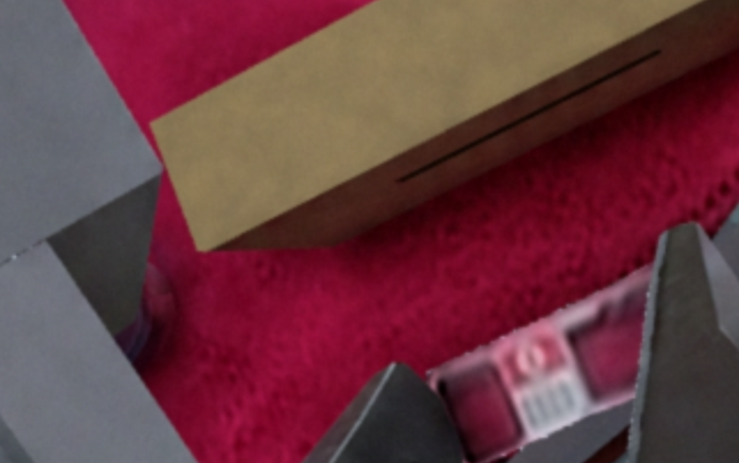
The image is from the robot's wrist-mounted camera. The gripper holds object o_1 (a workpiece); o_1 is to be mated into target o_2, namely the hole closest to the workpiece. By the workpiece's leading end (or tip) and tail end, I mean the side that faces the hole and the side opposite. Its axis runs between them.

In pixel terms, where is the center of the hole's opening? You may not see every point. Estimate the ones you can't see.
[524, 118]
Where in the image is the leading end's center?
[551, 308]
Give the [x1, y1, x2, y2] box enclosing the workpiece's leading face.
[422, 244, 688, 369]
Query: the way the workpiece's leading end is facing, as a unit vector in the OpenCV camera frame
[-0.41, -0.90, 0.15]
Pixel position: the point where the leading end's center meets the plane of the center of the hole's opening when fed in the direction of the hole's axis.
[474, 130]
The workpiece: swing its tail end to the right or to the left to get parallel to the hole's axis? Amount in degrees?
left, 1°
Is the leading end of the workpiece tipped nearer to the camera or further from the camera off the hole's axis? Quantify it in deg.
nearer, 1°
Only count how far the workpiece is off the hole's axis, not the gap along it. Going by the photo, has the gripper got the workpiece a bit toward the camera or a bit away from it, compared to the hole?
A bit toward the camera, 6 mm.
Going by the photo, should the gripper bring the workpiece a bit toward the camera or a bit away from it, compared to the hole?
A bit away from the camera, 6 mm.
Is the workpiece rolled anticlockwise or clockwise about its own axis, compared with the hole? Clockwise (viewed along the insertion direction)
anticlockwise
